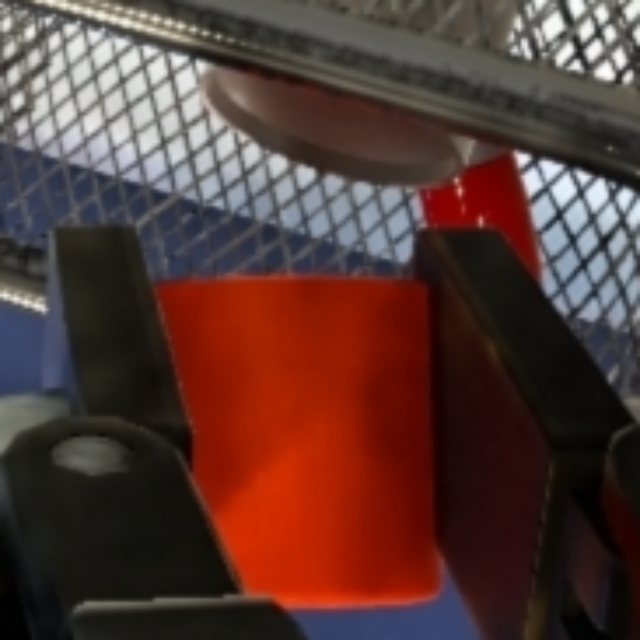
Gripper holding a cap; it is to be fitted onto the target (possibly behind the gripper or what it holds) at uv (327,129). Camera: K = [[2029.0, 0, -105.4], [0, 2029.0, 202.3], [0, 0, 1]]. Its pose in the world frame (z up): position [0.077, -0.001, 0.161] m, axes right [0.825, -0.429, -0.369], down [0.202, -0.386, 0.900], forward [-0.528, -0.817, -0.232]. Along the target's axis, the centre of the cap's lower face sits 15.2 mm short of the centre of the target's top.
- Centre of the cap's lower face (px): (267, 289)
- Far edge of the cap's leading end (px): (253, 302)
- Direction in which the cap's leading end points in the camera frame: [0.00, -0.99, 0.13]
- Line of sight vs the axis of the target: 70 deg
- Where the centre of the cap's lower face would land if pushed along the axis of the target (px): (325, 127)
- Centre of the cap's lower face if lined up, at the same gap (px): (270, 291)
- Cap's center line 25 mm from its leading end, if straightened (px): (166, 571)
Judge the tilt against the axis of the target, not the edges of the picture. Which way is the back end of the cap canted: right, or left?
It's canted right.
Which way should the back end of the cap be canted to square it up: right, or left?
It should be canted left.
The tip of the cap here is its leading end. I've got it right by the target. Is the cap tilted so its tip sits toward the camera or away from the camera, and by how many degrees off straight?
Tip toward the camera, 10°
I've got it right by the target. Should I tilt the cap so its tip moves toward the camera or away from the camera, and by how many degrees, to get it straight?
Tip away from the camera, 10°
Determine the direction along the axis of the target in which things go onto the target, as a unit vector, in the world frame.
[0.00, 0.00, -1.00]
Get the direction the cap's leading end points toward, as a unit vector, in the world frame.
[-0.27, 0.28, -0.92]
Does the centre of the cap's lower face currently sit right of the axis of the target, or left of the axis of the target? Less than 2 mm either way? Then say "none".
none
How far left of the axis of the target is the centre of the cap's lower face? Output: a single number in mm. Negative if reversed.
0.3
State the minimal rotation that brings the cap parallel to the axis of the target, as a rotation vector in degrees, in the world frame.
[-17, -16, 0]
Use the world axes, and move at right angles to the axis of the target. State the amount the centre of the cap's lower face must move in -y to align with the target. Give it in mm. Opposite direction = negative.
0.4
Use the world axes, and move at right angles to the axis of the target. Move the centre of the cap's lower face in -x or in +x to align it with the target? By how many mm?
+x, 0.1 mm
